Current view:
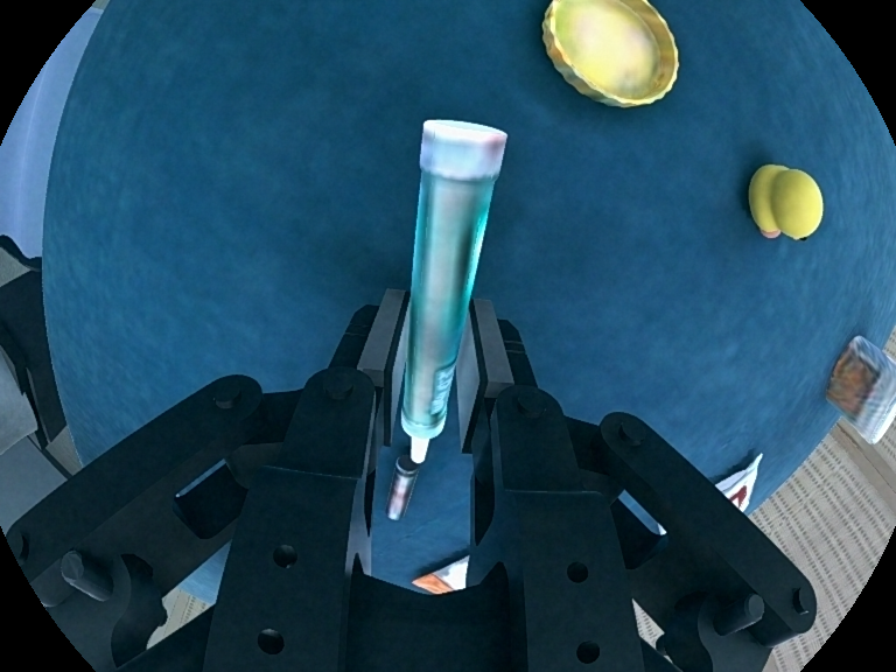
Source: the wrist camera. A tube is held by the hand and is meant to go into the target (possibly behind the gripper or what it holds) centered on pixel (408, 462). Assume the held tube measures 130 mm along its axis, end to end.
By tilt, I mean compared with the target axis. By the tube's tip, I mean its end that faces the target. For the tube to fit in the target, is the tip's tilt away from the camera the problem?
Yes
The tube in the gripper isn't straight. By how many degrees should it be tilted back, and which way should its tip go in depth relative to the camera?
16.8°, tip toward the camera
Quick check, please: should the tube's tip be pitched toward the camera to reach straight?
Yes
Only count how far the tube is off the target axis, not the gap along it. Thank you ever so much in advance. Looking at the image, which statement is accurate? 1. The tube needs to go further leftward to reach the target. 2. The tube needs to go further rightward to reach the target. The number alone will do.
1
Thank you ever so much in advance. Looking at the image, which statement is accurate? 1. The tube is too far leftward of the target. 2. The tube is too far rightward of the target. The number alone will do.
2
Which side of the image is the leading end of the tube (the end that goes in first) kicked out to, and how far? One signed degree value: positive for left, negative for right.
-4.2°
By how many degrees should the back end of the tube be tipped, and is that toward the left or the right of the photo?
4.2°, toward the right.
